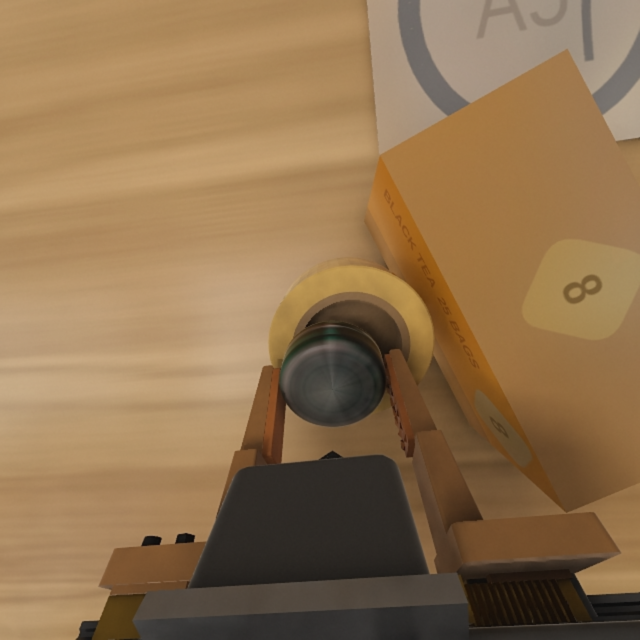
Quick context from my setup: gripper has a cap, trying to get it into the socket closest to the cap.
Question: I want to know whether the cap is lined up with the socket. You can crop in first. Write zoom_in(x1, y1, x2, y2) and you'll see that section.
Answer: zoom_in(210, 250, 480, 520)
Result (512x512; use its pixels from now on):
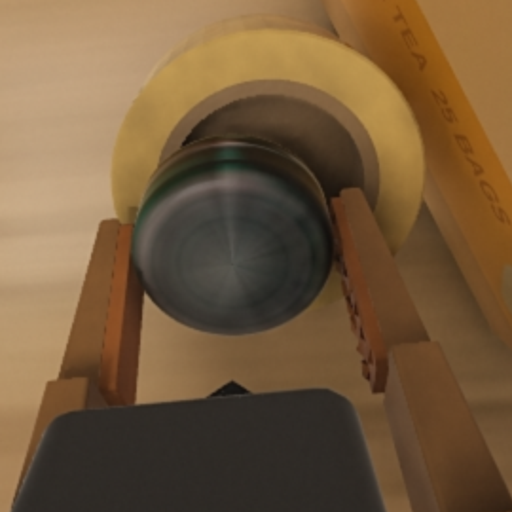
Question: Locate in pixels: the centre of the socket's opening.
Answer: x=267, y=188
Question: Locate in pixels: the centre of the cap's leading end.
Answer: x=232, y=218
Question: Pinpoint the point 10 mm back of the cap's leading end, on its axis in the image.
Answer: x=233, y=244
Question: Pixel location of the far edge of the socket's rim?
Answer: x=276, y=270
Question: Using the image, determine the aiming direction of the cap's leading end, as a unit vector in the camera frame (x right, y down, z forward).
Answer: [0.02, -0.40, 0.92]
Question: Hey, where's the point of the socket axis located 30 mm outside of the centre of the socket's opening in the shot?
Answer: x=282, y=261
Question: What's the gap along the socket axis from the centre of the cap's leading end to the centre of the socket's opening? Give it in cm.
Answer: 0.49 cm
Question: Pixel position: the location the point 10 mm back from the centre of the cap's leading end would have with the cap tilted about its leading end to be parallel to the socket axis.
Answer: x=233, y=241
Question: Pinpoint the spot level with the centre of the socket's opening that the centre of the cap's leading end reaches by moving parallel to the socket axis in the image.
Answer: x=231, y=208
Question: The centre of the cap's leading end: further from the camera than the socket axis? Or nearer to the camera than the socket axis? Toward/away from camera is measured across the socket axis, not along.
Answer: Further
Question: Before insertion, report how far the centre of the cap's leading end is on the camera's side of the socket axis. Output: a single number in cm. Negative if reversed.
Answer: -0.40
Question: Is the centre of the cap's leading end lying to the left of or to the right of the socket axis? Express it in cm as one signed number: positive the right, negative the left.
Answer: -0.86
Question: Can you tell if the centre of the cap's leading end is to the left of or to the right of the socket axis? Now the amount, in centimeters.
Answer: 0.86 cm left
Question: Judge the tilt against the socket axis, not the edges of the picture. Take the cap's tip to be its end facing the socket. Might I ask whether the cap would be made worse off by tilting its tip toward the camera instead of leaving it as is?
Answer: Yes
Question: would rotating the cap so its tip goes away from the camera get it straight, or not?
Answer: yes
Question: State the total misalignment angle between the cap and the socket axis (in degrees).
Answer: 4
